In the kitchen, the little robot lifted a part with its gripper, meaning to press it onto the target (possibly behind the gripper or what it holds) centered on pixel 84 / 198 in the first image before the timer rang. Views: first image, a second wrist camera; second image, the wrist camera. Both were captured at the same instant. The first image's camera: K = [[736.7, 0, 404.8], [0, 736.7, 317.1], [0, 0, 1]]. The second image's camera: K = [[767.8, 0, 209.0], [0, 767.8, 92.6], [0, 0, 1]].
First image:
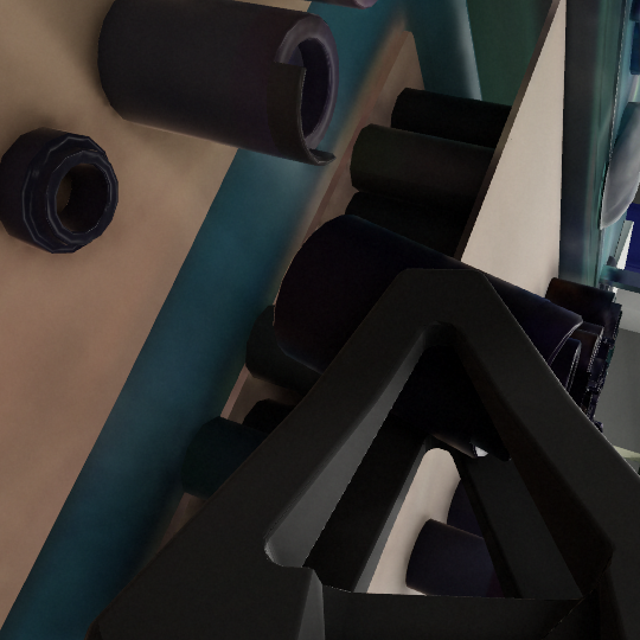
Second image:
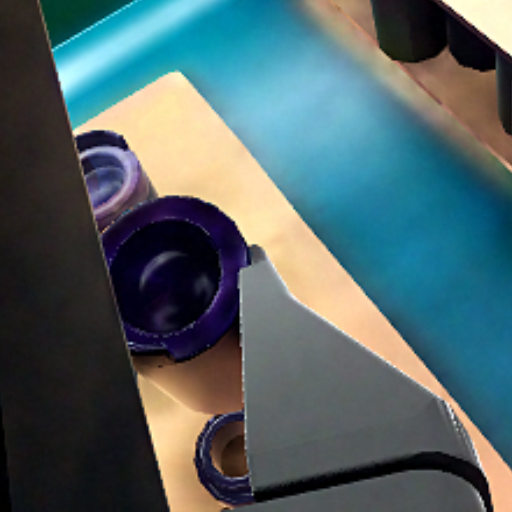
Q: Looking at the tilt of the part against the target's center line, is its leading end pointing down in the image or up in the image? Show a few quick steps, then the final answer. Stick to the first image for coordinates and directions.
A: Leading end at [322, 286]
20 mm back along its center line: [407, 327]
If it were straight, that would be at [416, 312]
The difference has a component of 16.9 px down in the image
At about 5.32 px/mm, that's 16.9 / 5.32 = 3.2 mm
Its tail end leans asin(3.2 / 20) = 9° that way, so its leading end points up in the image
Final answer: up
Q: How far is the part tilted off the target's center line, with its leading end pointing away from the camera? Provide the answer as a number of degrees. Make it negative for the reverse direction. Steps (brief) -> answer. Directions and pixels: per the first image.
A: Leading end at [322, 286]
20 mm back along its center line: [407, 327]
If it were straight, that would be at [416, 312]
The difference has a component of 2.9 px towards the camera
At about 1.53 px/mm, that's 2.9 / 1.53 = 1.9 mm
Its tail end leans asin(1.9 / 20) = 5° that way, so its leading end points away from the camera
Final answer: 5
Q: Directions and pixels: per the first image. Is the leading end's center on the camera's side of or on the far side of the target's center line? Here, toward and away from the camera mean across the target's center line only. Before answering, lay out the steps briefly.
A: The first image: leading end at [322, 286], target at [84, 198]
The second image: leading end at [218, 340], target at [235, 448]
Let g be the gap along the axis, d the offset away from the first image's camera, and s the offset downward in the first image
s ≈ 4.1 mm
In the first image it looks 45.2 mm out along the axis: 0.74 g + 0.67 d - 0.01 s = 45.2
In the second image it looks 11.0 mm across the axis (right is positive): 0.98 d + 0.18 s = 11.0
Solving: g = 51.7 mm, d = 10.5 mm
Final answer: far side
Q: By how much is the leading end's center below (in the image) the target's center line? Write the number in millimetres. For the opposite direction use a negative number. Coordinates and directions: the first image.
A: 4.1
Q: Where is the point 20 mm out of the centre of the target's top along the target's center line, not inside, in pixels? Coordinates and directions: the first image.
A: [165, 220]
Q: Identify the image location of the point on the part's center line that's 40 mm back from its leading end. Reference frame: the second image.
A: [168, 280]
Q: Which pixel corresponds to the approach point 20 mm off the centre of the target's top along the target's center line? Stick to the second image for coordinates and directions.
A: [214, 420]
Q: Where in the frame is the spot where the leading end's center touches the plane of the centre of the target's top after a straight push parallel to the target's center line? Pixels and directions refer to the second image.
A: [272, 425]
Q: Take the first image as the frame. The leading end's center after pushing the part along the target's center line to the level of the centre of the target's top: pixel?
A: [113, 227]
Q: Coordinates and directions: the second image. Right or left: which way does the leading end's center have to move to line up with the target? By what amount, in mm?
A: left, 10.2 mm
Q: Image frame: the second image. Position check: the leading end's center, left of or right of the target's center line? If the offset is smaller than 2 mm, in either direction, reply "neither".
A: right
